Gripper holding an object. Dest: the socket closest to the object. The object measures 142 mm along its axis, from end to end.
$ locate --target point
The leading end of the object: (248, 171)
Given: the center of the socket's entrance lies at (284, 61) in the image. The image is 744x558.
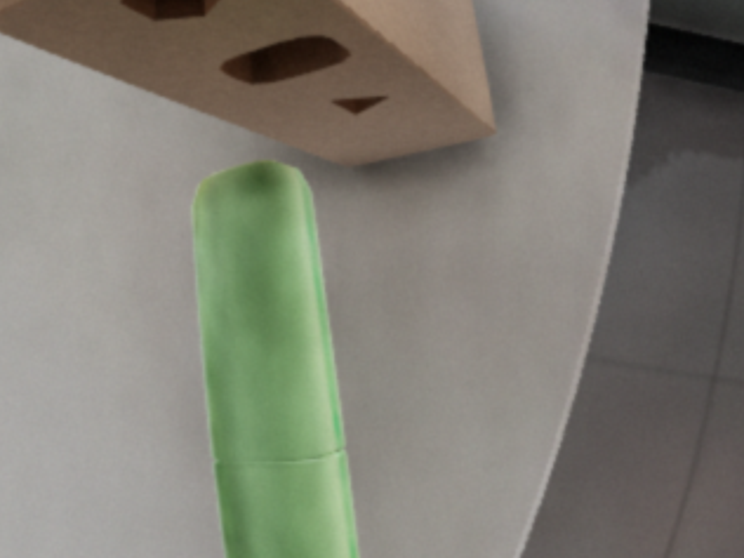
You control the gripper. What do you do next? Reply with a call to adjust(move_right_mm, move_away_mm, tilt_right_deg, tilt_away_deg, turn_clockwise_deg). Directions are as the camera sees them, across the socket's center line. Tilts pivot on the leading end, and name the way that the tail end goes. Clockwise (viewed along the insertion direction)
adjust(6.1, 0.2, -2, 3, 0)
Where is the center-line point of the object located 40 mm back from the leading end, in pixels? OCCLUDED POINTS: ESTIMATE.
(280, 473)
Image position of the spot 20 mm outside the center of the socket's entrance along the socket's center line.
(295, 200)
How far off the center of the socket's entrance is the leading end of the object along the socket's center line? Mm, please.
15.5 mm
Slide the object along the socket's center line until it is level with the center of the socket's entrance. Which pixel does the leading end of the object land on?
(241, 63)
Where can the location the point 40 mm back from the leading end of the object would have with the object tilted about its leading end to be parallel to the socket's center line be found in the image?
(271, 471)
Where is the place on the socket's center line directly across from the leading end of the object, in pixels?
(293, 168)
